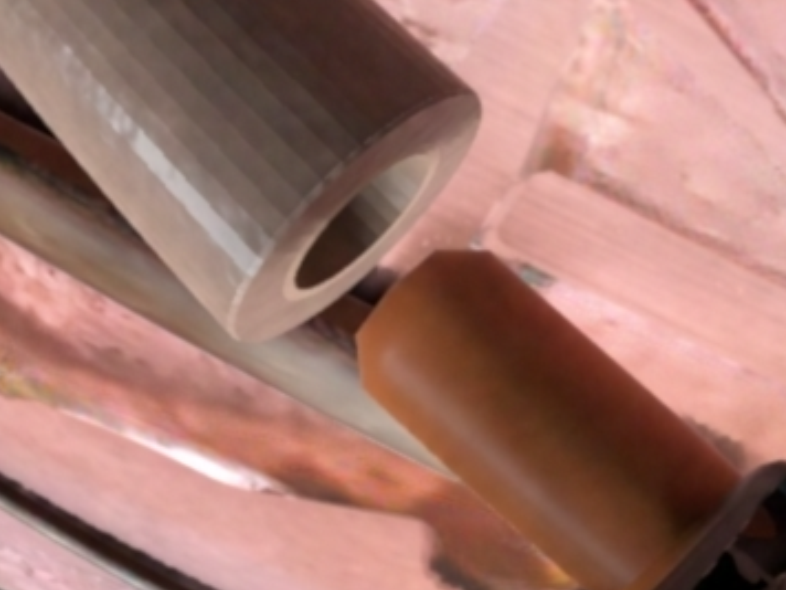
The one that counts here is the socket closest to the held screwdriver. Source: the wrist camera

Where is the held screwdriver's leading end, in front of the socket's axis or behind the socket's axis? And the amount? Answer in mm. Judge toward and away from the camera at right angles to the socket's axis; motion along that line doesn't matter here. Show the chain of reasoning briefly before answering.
Leading end at [390, 287], socket at [363, 223]
Gap along the axis ≈ 9.0 mm
Pushed straight in, it lands at [319, 215]
Its miss has a component of 37.3 px toward the viewer
Scale that way ≈ 2.98 px/mm
Offset = 37.3 / 2.98 = 12.5 mm
Answer: In front, 12.5 mm
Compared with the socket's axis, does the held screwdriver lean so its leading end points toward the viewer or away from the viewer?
Toward
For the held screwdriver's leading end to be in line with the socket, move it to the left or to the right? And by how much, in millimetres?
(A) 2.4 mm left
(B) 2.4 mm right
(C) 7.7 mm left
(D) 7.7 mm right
B
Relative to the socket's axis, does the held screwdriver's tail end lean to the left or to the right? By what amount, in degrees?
Right, 2°
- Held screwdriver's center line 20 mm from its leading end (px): [563, 442]
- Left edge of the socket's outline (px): [297, 289]
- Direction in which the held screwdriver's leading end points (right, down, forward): [-0.74, -0.67, 0.06]
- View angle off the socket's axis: 75°
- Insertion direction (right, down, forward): [-0.70, -0.66, 0.28]
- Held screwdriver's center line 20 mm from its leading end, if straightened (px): [561, 454]
